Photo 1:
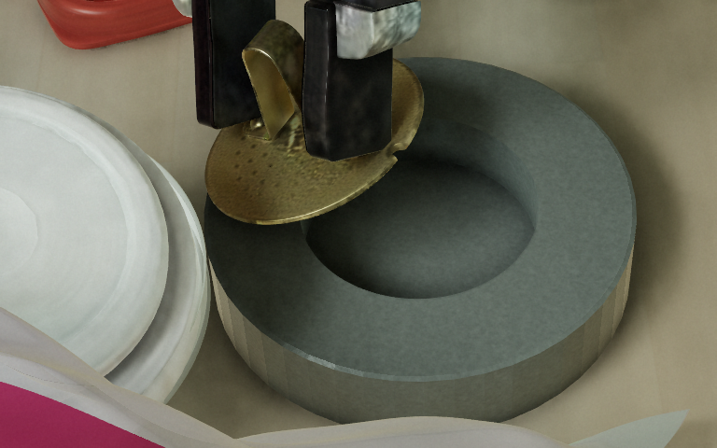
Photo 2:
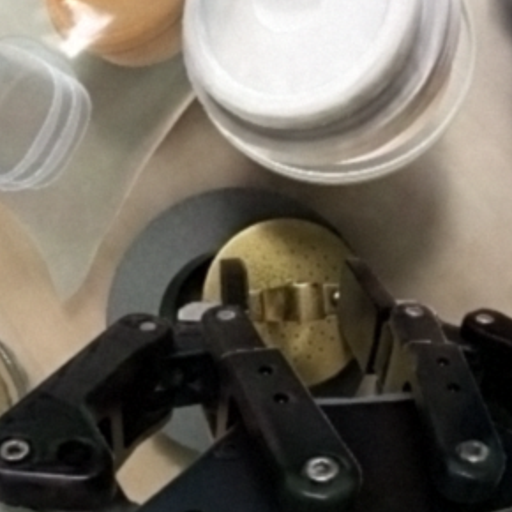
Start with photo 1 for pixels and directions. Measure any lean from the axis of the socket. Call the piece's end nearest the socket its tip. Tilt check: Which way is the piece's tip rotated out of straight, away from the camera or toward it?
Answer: The tip is rotated 7° toward the camera.
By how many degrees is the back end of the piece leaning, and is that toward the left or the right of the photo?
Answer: 20°, toward the left.
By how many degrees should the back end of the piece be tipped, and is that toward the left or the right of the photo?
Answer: 20°, toward the right.
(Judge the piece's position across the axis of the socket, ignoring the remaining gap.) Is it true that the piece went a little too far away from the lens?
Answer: Yes
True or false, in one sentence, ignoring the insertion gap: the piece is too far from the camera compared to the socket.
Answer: True, it is too far from the camera.
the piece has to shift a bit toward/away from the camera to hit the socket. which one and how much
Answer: toward, 9.0 mm
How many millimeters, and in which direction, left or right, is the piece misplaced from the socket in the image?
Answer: 24.5 mm, left
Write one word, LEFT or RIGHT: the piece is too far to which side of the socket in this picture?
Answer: LEFT
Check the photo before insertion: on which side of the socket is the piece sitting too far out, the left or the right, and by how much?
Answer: The left, 24.5 mm
